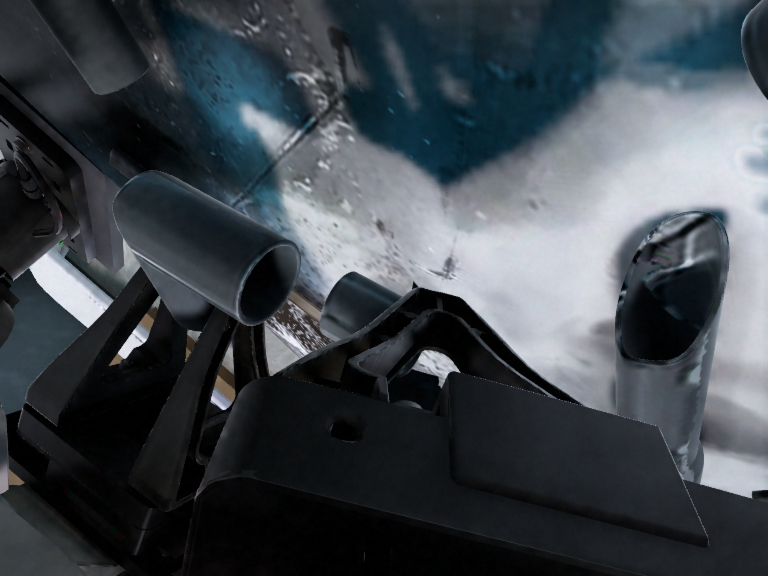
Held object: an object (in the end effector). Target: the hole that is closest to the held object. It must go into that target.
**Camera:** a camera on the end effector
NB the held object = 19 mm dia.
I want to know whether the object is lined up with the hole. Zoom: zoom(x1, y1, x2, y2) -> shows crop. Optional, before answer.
zoom(190, 170, 430, 410)
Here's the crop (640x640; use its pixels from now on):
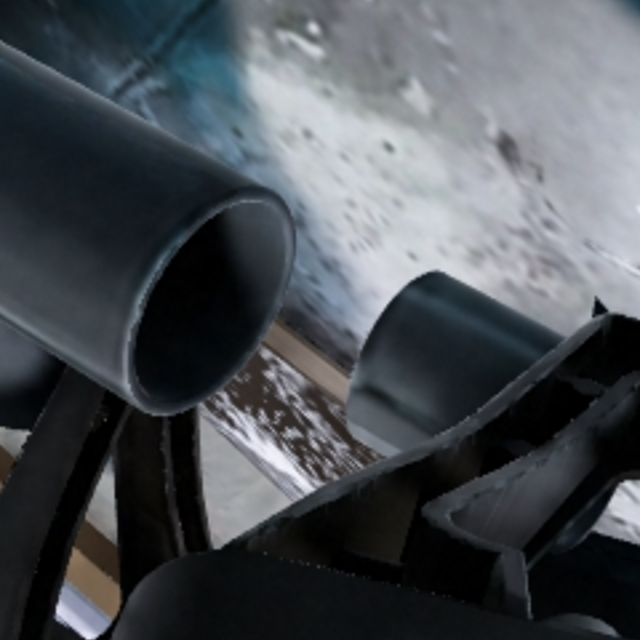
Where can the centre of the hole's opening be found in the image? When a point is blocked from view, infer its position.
[215, 304]
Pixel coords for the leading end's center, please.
[396, 353]
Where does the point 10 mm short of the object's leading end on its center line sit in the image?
[477, 398]
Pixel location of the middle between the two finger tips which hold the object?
[625, 452]
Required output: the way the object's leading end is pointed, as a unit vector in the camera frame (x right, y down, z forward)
[-0.83, -0.44, 0.35]
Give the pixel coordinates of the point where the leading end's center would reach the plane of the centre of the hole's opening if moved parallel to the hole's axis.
[219, 251]
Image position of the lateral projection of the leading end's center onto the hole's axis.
[387, 405]
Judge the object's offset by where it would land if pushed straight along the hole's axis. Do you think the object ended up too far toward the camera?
Yes
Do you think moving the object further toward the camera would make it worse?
Yes
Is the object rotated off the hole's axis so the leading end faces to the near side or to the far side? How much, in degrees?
0°
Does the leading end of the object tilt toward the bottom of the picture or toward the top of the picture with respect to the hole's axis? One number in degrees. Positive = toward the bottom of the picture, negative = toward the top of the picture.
1
